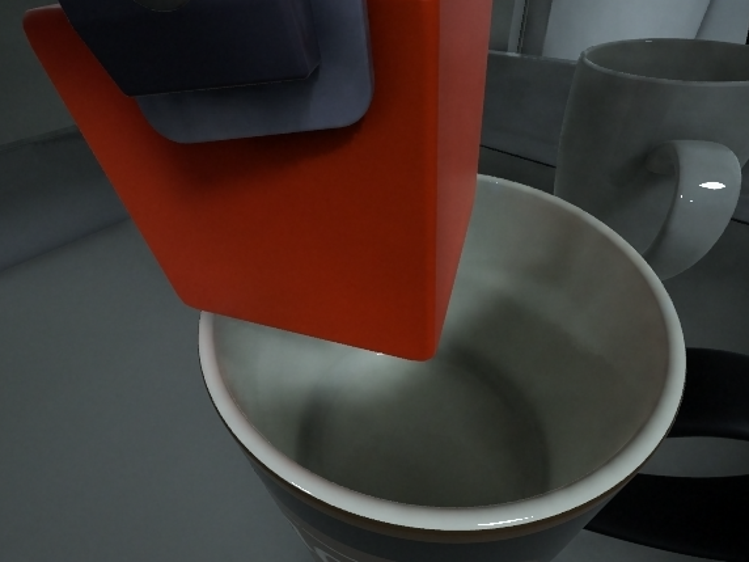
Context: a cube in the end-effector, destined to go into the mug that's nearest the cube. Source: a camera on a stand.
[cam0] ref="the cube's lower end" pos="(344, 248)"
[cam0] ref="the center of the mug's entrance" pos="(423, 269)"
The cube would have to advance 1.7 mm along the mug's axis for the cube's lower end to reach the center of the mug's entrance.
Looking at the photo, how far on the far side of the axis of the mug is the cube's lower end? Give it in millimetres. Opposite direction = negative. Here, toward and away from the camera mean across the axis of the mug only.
6.3

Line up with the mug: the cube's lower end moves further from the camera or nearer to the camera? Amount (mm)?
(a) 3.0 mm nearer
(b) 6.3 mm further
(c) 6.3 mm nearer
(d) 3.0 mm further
c

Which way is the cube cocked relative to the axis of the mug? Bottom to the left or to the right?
right

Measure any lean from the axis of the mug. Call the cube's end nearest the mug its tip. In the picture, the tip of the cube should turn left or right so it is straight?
left

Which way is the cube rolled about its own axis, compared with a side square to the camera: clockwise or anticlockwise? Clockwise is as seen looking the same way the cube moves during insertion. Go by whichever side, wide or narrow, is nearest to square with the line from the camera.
clockwise

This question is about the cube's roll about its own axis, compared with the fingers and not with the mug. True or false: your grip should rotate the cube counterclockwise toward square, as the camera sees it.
True

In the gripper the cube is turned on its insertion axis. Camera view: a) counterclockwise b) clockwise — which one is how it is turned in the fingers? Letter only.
b

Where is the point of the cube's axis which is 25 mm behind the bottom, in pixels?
(325, 140)

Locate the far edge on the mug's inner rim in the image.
(406, 172)

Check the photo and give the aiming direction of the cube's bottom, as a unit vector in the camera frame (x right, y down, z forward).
[0.10, 0.77, 0.63]

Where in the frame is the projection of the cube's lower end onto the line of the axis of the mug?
(423, 263)

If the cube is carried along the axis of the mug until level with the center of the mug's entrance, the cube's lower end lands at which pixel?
(345, 254)
